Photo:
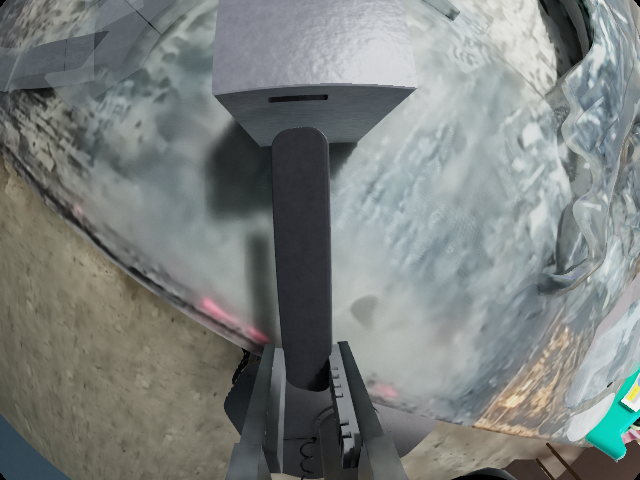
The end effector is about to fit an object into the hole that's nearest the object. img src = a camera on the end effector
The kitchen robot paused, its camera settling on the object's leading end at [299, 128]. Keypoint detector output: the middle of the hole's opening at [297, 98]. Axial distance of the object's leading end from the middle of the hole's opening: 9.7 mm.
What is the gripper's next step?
Twist the object 19° clockwise, as seen from its rear end. Then slide it straight in.
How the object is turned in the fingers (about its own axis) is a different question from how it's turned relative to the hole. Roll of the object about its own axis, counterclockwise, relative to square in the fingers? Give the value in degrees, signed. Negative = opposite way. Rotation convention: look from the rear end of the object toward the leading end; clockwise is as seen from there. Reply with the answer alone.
20
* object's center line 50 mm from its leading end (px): [303, 293]
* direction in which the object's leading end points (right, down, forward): [-0.02, -0.99, -0.17]
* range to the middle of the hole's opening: 8.5 cm
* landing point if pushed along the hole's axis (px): [297, 97]
